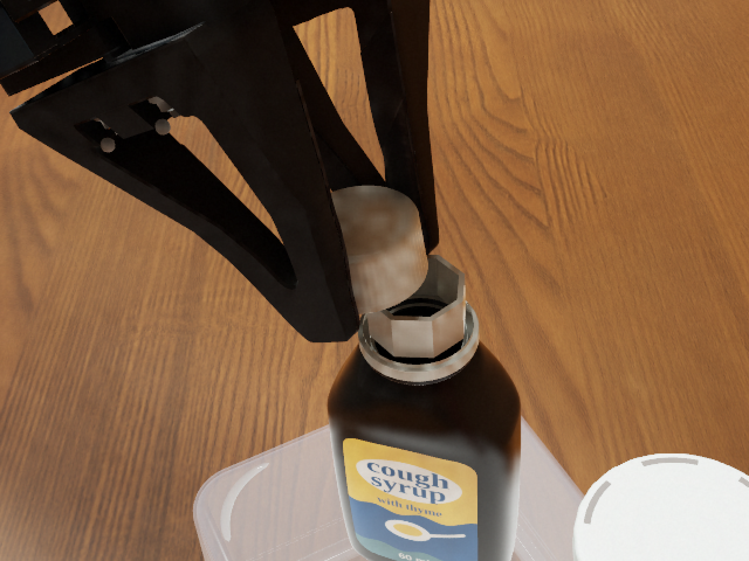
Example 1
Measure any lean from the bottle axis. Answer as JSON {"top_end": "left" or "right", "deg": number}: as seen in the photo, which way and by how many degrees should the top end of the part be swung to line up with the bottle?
{"top_end": "right", "deg": 4}

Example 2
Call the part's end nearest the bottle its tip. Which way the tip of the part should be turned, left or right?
It should be turned to the left.

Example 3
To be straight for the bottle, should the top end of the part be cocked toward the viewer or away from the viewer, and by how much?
Toward the viewer, 4°

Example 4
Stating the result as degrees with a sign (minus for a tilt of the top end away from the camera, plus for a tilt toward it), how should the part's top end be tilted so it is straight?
+4°

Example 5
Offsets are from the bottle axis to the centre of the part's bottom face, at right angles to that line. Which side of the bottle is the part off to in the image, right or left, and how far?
Left, 11.5 mm

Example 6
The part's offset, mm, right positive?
-11.5 mm

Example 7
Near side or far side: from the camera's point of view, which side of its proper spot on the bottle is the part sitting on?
Far side
